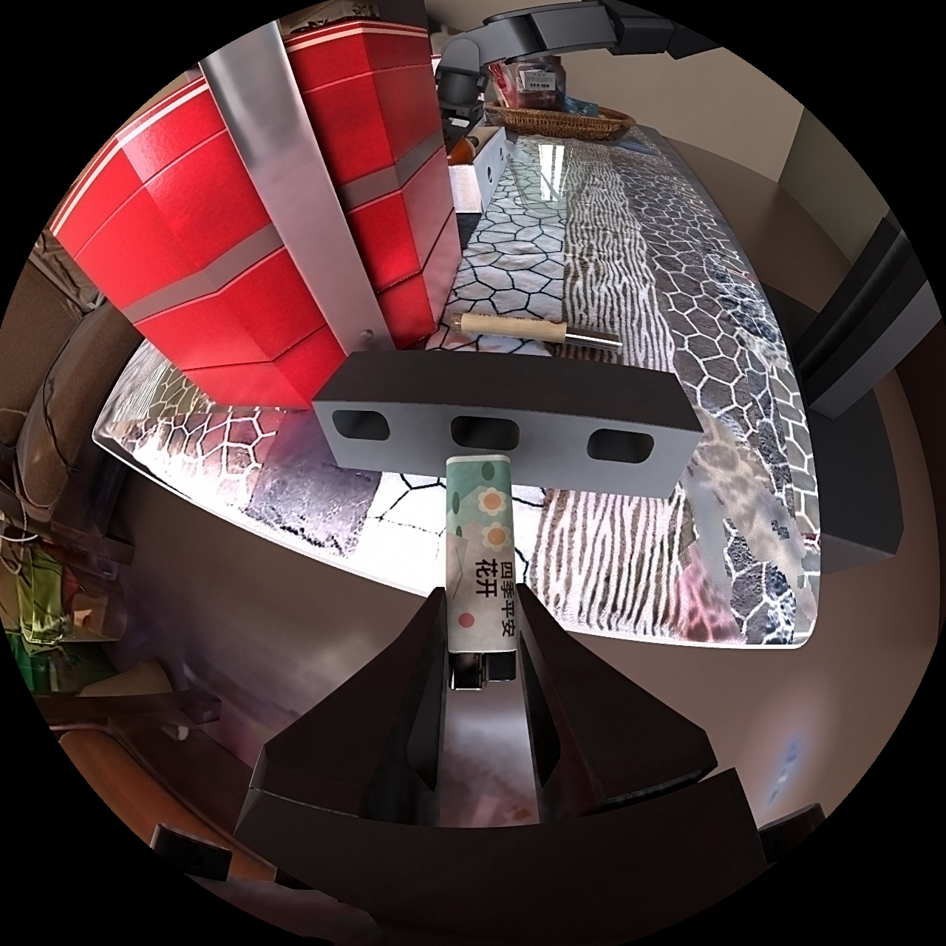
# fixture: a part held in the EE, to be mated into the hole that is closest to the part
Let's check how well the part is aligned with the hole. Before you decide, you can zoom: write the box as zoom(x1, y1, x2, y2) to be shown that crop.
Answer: zoom(280, 330, 650, 700)
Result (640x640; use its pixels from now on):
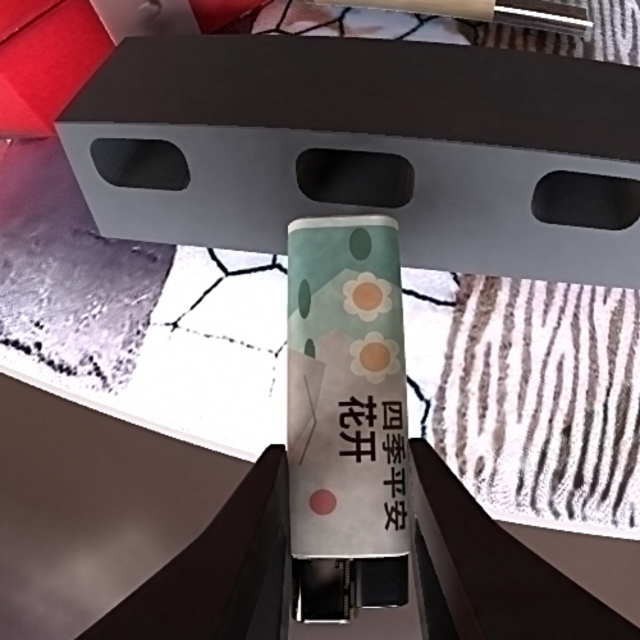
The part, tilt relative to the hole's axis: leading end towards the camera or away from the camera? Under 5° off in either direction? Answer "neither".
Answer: Towards
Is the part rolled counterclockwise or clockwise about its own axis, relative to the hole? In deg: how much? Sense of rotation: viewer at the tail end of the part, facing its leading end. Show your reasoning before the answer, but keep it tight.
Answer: Across its leading end, its midline runs from [288, 227] to [397, 223]
Matched to the hole, that would run from [289, 228] to [397, 223]
So it's rolled about 1° clockwise
=> Clockwise, 1°
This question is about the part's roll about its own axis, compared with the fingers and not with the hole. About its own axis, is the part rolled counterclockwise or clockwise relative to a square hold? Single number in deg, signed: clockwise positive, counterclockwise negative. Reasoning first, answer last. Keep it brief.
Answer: Across its leading end, its midline runs from [288, 227] to [397, 223]
Square in the fingers, that would run from [288, 227] to [397, 224]
So it's rolled about 1° counterclockwise
=> -1
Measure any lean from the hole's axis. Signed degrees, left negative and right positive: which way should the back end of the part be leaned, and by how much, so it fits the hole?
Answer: -13°
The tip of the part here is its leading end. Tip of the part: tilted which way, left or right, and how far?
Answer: 13° to the left
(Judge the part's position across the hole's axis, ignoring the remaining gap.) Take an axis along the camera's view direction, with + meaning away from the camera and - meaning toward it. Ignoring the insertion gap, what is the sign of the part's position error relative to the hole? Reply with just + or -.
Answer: -
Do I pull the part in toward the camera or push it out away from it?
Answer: Push it out away from the camera, 2.6 mm.
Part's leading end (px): [343, 225]
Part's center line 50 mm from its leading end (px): [348, 465]
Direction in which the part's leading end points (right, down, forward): [-0.02, -0.93, 0.36]
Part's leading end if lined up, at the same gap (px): [342, 234]
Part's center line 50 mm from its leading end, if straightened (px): [295, 441]
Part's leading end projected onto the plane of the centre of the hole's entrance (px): [355, 170]
